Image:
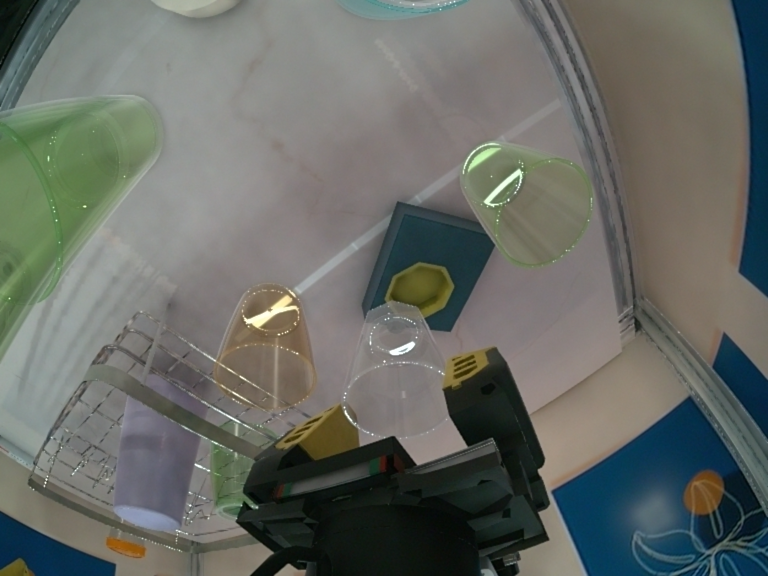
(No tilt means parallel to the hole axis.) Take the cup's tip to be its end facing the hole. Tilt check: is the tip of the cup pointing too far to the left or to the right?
right
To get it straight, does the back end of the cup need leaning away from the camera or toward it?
Away from the camera
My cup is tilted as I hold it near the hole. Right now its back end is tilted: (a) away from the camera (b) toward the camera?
b
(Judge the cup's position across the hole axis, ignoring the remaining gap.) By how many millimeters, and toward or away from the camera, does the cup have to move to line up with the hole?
10.2 mm away from the camera.
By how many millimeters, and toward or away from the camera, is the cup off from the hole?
10.2 mm toward the camera.
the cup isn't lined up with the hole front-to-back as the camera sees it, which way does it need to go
back, away from the camera
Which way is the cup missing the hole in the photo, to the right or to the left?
It's missing it to the left.
